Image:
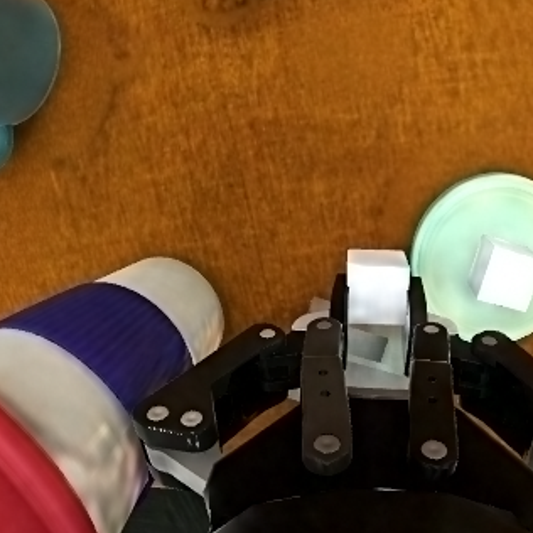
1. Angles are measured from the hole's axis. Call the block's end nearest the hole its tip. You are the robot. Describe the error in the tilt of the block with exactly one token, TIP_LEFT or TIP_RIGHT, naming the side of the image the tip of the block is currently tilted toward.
TIP_RIGHT
